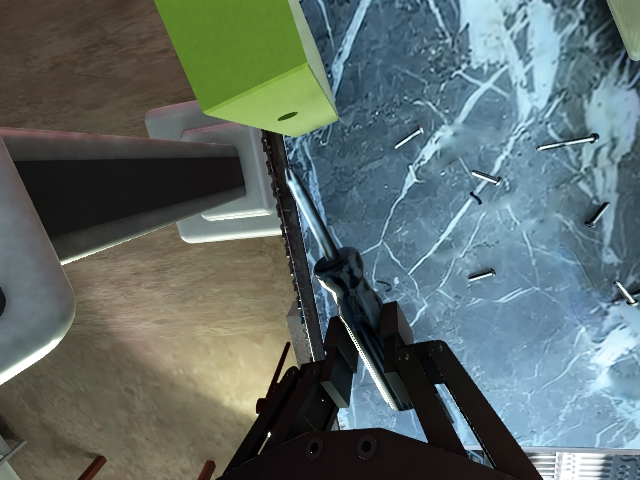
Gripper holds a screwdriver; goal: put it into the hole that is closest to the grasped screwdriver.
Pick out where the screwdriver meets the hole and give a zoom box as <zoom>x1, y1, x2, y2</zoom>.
<zoom>170, 80, 340, 250</zoom>
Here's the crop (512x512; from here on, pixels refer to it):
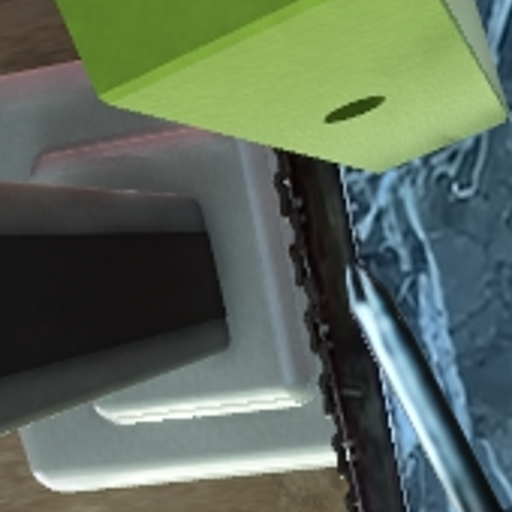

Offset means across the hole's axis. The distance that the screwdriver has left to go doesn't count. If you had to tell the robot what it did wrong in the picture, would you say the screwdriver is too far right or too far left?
I'd say it's too far left.

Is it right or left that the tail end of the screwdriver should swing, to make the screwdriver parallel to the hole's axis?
left

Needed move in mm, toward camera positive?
-2.6 mm

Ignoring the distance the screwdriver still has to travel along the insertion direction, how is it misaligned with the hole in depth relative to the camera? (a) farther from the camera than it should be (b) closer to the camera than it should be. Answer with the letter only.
b
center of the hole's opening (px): [354, 109]
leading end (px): [350, 261]
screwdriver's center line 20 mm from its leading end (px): [424, 403]
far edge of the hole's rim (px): [356, 116]
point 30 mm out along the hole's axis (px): [438, 343]
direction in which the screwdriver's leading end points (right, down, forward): [-0.45, -0.86, -0.24]
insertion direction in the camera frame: [-0.33, -0.91, -0.25]

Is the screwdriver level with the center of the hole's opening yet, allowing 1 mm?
no
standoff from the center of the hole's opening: 16.6 mm
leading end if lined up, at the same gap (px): [402, 243]
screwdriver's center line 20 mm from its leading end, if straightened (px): [406, 411]
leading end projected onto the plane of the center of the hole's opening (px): [298, 125]
